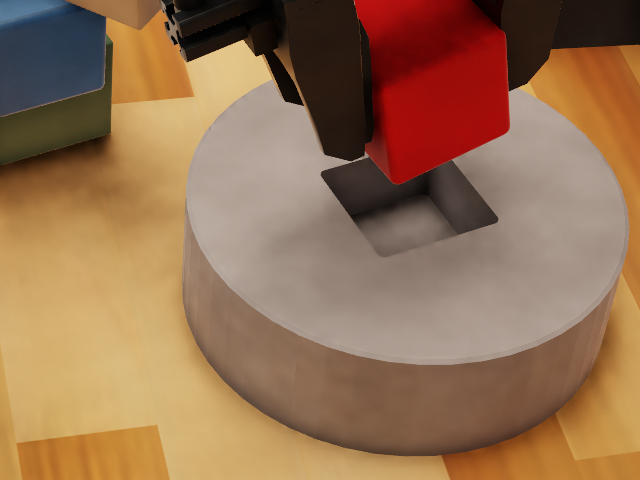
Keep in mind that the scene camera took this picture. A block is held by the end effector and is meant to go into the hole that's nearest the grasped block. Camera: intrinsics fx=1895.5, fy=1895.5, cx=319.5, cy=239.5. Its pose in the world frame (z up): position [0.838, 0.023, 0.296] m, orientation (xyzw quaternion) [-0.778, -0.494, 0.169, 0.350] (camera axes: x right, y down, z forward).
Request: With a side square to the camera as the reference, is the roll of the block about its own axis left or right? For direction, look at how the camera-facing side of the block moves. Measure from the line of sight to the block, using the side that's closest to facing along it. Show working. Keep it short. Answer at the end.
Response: Across its bottom, its midline runs from (360, 150) to (476, 95)
Square to the camera, that would run from (351, 129) to (486, 116)
So it's rolled about 28° right
So: Right
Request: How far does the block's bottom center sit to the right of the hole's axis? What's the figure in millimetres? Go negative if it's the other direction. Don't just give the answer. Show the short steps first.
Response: Bottom at (418, 122), hole at (408, 196)
Gap along the axis ≈ 21.8 mm
Pushed straight in, it lands at (407, 195)
Its miss has a component of 1.6 px left
Scale that way ≈ 4.44 px/mm
Offset = 1.6 / 4.44 = 0.4 mm
So: -0.4
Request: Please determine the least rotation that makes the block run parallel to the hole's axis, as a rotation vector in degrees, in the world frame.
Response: [-11, 3, 0]
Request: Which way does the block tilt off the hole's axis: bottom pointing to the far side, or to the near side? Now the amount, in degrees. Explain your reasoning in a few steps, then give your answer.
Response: If it were straight, the block would be seen about 50° from end-on
It's seen about 46° from end-on
Its upper end leans 50 - 46 = 4° to the near side, so its bottom points to the far side
So: 4° to the far side
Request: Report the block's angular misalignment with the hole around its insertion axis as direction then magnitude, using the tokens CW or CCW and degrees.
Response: CCW 2
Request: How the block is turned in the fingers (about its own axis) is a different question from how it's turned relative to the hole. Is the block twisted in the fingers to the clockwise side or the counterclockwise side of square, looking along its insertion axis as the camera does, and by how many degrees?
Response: the counterclockwise side, 3 degrees
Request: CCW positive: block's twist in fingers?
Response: +3°
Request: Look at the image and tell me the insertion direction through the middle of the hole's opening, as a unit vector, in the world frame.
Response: [0.00, 0.00, -1.00]
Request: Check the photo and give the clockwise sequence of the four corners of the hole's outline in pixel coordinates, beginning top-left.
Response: (317, 172), (434, 138), (501, 221), (380, 258)
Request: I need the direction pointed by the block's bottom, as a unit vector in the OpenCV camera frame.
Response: [0.10, 0.68, 0.73]
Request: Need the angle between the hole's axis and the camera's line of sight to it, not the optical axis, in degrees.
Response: 47
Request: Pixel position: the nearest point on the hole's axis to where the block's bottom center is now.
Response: (420, 123)
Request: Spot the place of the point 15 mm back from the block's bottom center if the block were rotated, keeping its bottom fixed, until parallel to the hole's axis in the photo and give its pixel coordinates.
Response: (427, 69)
